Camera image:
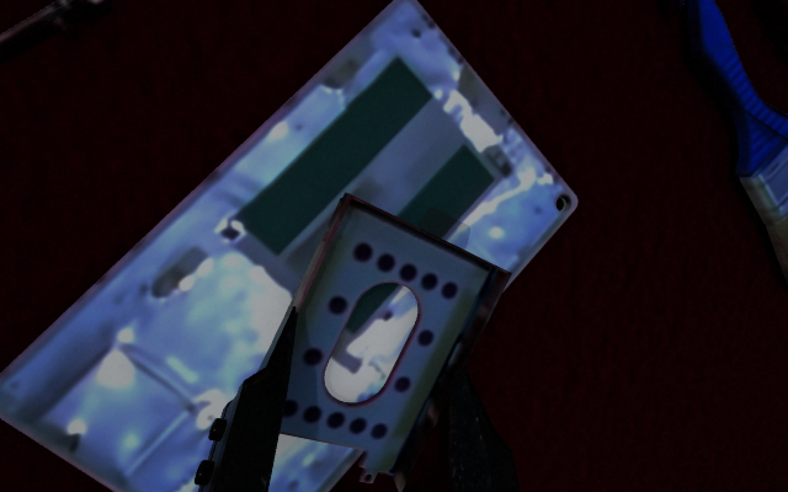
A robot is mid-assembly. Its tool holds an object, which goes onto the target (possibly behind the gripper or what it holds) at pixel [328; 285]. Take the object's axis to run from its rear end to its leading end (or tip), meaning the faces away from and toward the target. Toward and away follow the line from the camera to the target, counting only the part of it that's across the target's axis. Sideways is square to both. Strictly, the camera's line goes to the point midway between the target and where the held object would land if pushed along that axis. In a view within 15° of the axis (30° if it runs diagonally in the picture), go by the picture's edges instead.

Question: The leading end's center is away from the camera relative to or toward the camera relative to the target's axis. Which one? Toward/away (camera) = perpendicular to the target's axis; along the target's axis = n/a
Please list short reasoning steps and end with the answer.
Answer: Leading end at (367, 355), target at (328, 285)
Gap along the axis ≈ 10.8 mm
Pushed straight on, it lands at (362, 346)
Its miss has a component of 69.8 px away from the camera
Scale that way ≈ 2.34 px/mm
Offset = 69.8 / 2.34 = 29.8 mm
So: away

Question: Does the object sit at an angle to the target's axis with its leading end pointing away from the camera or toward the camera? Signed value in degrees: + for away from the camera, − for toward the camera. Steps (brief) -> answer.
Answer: If it were straight, the object would be seen about 22° from end-on
It's seen about 31° from end-on
Its rear end leans 31 - 22 = 9° away from the camera, so its leading end points toward the camera
So: -9

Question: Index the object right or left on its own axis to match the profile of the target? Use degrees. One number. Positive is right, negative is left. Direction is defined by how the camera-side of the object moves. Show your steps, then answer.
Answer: Across its leading end, its midline runs from (309, 473) to (427, 232)
Matched to the target, that would run from (268, 458) to (460, 257)
So it's rolled about 20° left
So: 20
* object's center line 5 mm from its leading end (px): (370, 361)
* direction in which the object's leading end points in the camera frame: [-0.31, -0.21, 0.93]
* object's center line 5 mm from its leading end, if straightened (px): (369, 359)
